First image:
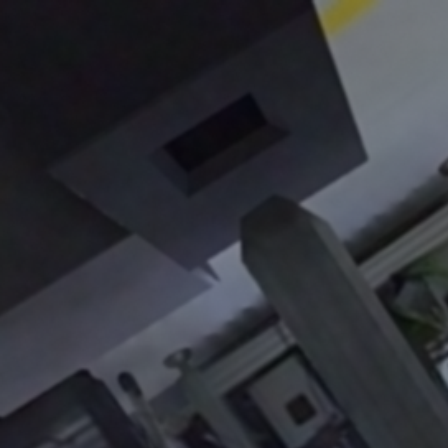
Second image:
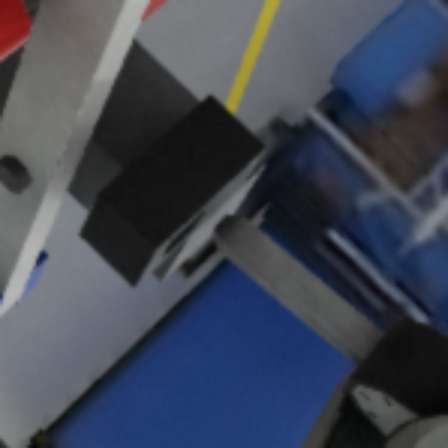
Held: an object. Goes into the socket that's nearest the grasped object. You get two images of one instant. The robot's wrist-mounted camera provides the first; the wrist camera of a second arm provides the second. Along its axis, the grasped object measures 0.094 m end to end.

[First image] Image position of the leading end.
[263, 208]
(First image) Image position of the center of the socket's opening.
[223, 144]
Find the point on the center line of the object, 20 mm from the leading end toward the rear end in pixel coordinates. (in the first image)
[369, 364]
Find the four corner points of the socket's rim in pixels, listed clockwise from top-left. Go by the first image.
[151, 155], [260, 87], [286, 134], [190, 193]
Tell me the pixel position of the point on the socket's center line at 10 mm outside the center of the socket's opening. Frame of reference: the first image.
[281, 233]
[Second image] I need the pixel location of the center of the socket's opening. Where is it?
[183, 234]
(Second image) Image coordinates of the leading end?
[218, 223]
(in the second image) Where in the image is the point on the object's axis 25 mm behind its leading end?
[294, 286]
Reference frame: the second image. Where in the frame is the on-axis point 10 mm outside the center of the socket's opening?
[212, 261]
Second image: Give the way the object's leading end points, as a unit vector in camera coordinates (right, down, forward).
[-0.77, -0.63, 0.08]
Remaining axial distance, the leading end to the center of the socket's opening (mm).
4.1 mm
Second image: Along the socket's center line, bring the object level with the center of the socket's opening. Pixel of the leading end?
[207, 212]
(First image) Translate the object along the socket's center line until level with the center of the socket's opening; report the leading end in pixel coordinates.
[241, 174]
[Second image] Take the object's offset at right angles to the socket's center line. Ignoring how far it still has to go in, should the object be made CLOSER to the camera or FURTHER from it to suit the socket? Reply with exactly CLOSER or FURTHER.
CLOSER
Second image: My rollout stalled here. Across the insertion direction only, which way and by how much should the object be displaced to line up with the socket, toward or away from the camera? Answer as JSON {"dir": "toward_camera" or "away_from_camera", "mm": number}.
{"dir": "toward_camera", "mm": 4.2}
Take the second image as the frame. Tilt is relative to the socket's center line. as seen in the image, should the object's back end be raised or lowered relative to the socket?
it should be lowered.
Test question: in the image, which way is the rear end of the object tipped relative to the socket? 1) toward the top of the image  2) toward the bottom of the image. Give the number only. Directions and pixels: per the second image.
1
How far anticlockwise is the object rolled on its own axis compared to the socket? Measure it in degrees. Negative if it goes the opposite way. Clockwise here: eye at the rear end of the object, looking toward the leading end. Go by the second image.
12
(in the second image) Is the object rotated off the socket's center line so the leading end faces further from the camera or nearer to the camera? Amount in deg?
1° nearer
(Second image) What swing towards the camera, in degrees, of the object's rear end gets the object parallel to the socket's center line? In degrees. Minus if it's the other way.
1
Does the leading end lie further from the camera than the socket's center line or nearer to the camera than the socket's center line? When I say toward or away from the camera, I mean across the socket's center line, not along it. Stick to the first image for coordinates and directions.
further
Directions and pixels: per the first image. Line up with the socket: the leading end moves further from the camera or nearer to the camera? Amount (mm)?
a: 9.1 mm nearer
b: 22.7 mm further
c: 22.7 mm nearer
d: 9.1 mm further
a
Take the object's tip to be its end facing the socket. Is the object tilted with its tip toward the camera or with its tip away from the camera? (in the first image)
It's tilted 4° with its tip toward the camera.
